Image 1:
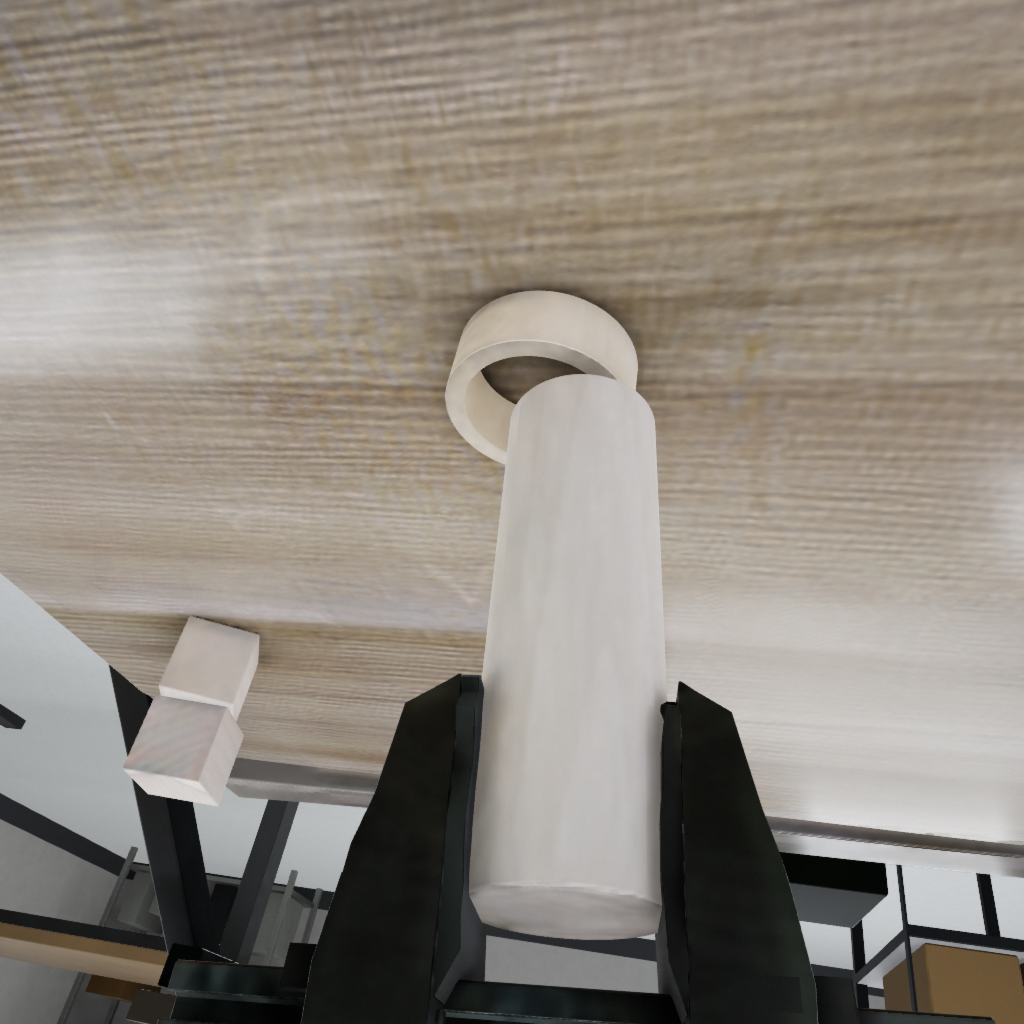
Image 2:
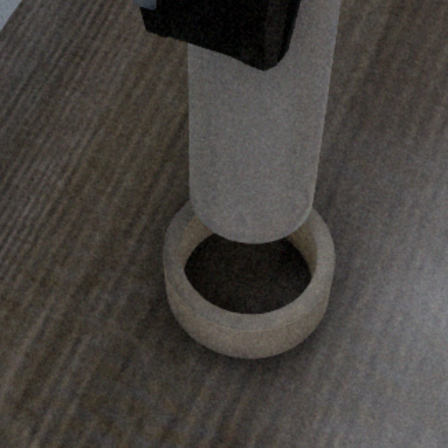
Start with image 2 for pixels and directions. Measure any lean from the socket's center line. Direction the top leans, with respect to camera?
Away from the camera.
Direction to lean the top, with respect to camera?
Toward the camera.
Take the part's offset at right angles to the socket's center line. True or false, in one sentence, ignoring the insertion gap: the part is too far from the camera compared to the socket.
True, it is too far from the camera.
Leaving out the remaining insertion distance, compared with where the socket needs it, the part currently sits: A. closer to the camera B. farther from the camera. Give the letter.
B
